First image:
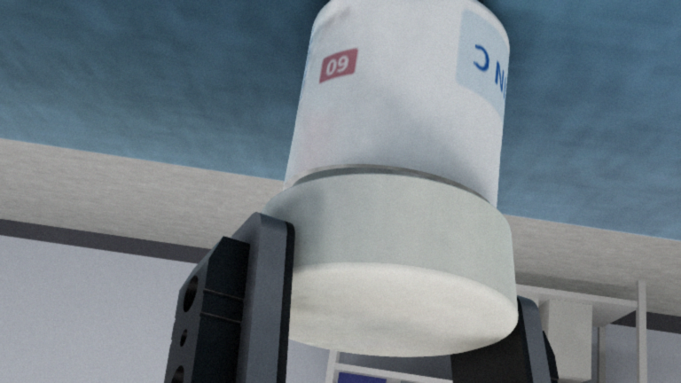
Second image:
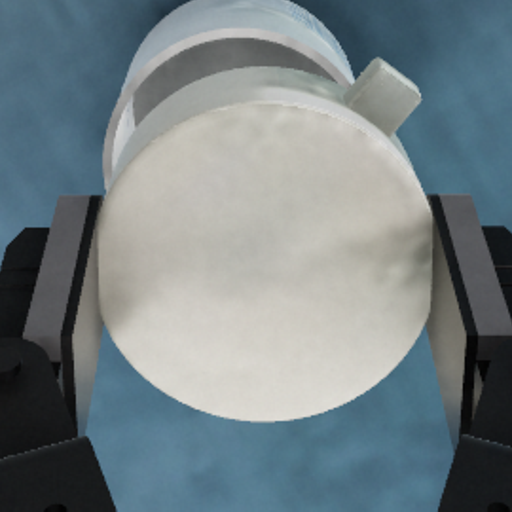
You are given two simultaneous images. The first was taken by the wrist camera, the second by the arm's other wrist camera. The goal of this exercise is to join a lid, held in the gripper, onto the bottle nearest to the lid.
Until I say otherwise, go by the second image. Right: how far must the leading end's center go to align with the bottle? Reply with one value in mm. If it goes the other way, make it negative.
-4
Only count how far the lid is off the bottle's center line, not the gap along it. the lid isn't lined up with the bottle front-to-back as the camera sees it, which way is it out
back, away from the camera
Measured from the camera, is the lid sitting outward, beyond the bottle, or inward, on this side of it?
Outward
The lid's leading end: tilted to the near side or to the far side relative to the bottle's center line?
Near side
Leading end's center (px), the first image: (383, 234)
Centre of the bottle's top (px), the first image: (387, 208)
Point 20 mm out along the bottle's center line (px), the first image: (376, 294)
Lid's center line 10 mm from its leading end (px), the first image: (380, 278)
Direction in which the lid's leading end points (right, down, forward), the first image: [0.08, -0.88, 0.47]
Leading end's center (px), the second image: (263, 213)
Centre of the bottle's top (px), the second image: (239, 163)
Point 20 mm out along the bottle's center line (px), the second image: (239, 197)
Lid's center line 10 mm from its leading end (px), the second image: (264, 241)
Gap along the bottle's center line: 9 mm
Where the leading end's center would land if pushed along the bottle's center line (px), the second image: (262, 197)
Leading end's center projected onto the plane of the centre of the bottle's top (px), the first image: (388, 197)
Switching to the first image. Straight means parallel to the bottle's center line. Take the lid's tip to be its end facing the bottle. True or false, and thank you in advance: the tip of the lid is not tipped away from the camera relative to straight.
False
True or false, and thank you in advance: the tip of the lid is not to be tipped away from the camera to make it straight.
True
